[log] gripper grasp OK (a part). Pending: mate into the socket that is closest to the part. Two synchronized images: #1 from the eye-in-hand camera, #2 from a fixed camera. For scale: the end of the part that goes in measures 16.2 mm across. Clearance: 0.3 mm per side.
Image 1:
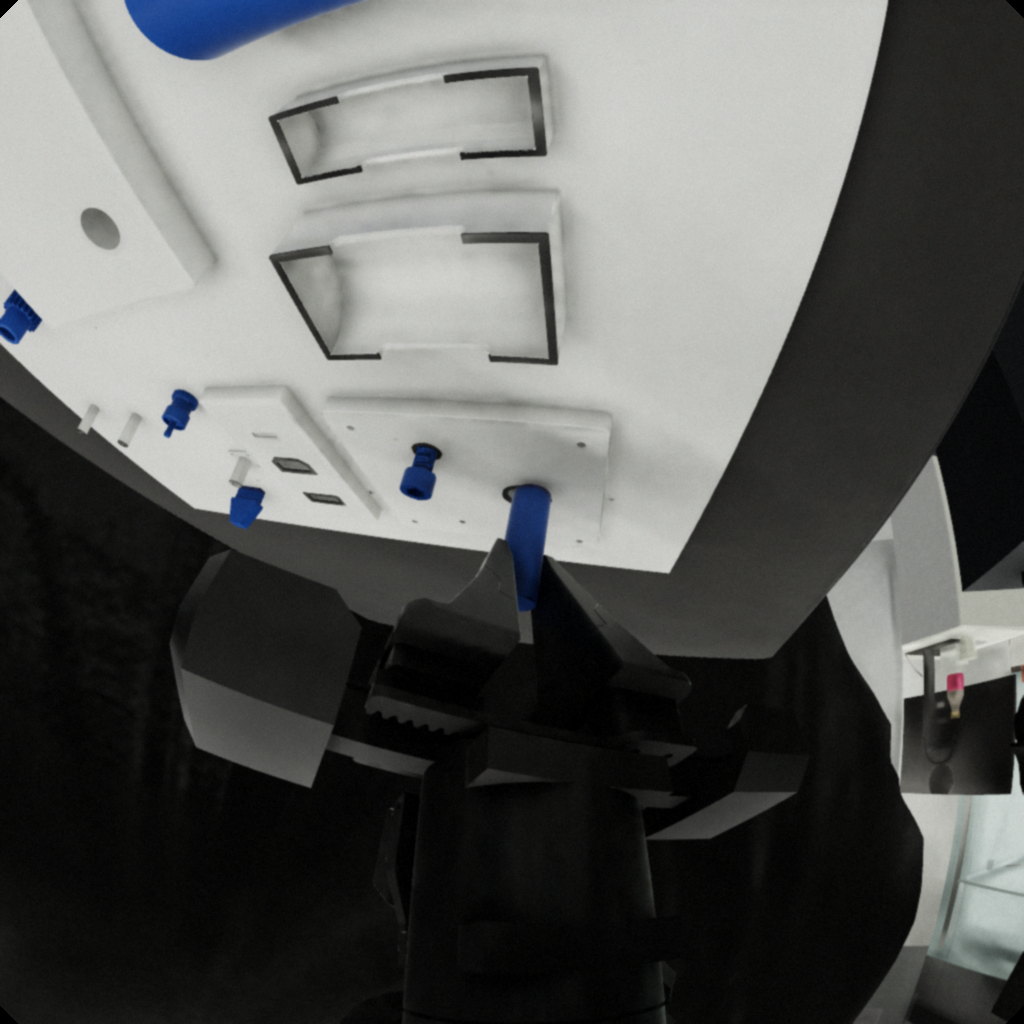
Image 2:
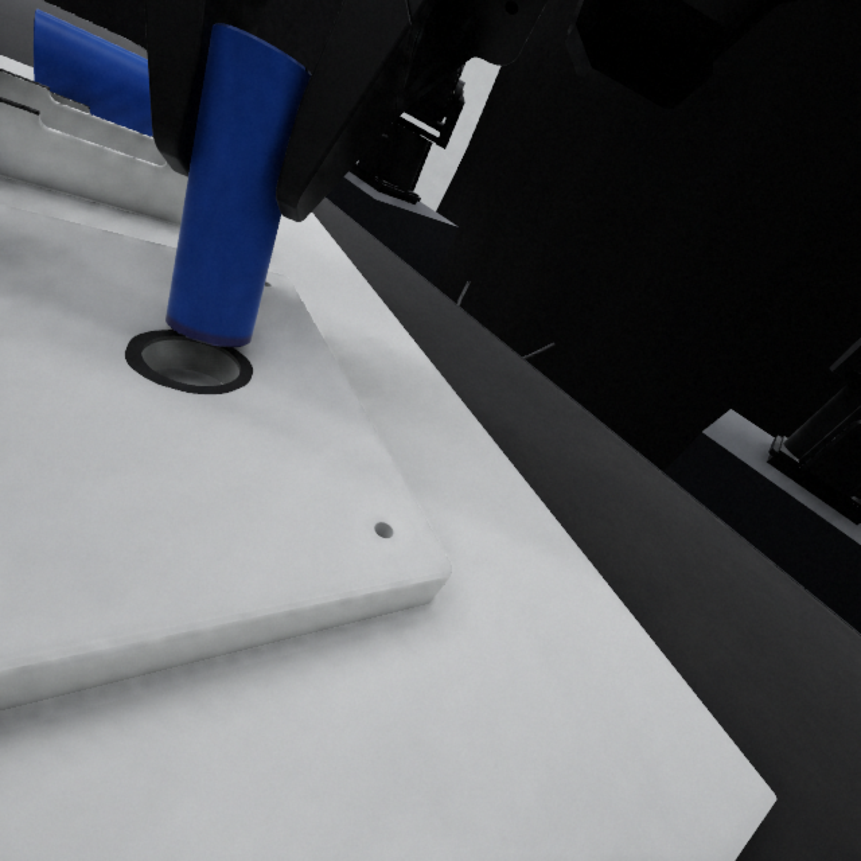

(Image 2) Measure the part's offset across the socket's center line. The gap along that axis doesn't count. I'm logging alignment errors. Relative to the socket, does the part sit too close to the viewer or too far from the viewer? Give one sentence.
It sits too far from the viewer.
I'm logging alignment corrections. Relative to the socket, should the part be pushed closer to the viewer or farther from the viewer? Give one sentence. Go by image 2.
It should be pushed closer to the viewer.
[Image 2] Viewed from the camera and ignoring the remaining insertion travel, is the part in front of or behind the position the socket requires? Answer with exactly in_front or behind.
behind
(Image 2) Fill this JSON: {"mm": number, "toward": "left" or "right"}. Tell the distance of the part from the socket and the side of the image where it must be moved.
{"mm": 1.8, "toward": "left"}
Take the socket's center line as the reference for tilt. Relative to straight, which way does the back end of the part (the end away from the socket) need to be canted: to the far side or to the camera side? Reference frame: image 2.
Camera side
